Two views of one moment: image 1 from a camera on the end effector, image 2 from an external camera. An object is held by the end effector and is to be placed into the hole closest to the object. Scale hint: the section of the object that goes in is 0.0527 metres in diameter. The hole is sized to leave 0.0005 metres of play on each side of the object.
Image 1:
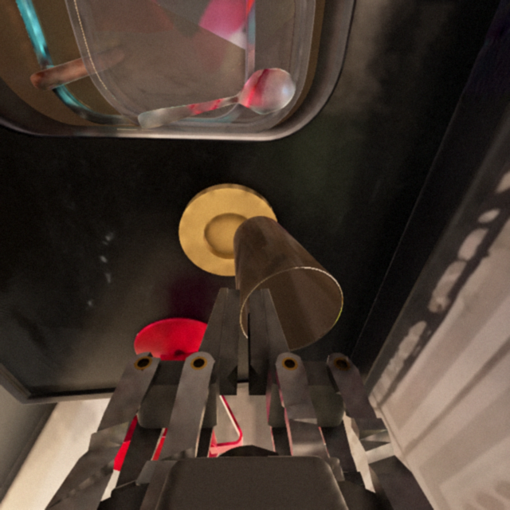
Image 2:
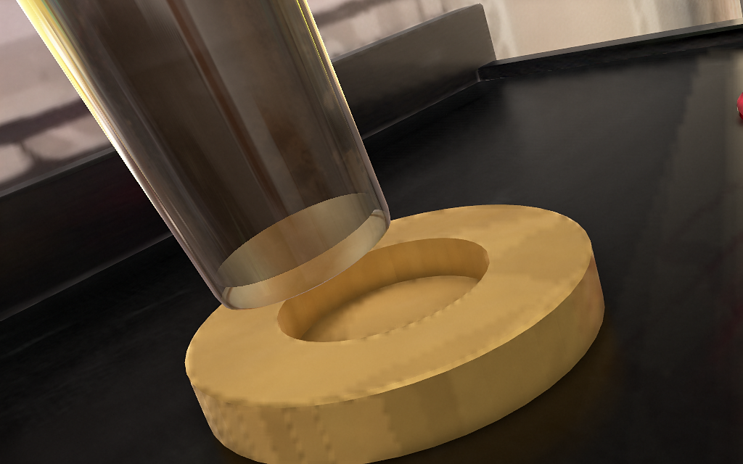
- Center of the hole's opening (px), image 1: (230, 237)
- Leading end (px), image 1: (258, 239)
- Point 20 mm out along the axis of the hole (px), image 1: (230, 247)
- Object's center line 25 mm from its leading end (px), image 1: (263, 250)
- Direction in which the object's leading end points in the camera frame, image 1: [-0.17, -0.45, 0.88]
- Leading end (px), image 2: (307, 259)
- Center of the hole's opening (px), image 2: (381, 284)
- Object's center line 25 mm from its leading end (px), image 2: (264, 178)
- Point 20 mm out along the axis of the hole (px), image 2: (357, 209)
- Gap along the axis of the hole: 5 mm
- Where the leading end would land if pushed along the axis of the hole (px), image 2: (312, 275)
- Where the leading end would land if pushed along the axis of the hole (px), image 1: (258, 237)

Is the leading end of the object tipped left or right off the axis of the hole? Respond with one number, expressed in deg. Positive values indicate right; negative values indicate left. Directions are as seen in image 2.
7.7

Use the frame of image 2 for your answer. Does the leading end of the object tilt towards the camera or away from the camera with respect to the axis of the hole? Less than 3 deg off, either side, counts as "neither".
neither

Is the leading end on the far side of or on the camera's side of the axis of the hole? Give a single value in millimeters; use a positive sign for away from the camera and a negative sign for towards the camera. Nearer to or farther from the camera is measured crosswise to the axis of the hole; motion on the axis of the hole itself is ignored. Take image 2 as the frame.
24

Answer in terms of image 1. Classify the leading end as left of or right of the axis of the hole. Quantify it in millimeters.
28 mm right

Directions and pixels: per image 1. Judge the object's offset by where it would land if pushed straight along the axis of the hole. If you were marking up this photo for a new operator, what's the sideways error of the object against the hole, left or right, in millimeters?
Right, 28 mm
